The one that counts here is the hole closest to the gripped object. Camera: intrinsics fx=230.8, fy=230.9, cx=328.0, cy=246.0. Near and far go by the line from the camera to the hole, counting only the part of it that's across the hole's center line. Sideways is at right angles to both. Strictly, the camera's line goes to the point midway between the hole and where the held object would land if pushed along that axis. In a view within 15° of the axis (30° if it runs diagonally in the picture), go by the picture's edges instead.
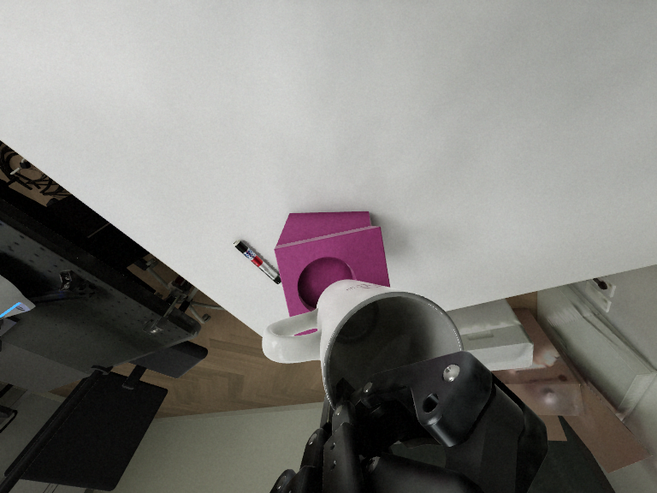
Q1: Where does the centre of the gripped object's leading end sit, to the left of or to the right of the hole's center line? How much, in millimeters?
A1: 5.5 mm right

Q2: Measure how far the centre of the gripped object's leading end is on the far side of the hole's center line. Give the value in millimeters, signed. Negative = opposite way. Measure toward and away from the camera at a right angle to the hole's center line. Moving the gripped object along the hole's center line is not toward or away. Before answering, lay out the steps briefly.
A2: Leading end at (347, 311), hole at (327, 286)
Gap along the axis ≈ 31.7 mm
Pushed straight in, it lands at (341, 301)
Its miss has a component of 19.6 px further from the camera
Scale that way ≈ 0.77 px/mm
Offset = 19.6 / 0.77 = 25.5 mm
=> 25.5

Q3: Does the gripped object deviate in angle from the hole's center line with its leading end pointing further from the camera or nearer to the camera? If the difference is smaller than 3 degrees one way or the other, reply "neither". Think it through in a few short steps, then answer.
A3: If it were straight, the gripped object would be seen about 26° from end-on
It's seen about 19° from end-on
Its tail end leans 26 - 19 = 7° nearer to the camera, so its leading end points further from the camera
=> Further
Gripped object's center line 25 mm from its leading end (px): (353, 317)
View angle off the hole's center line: 18 degrees
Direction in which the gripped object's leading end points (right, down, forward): [-0.14, 0.03, 0.99]
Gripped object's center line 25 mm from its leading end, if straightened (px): (353, 320)
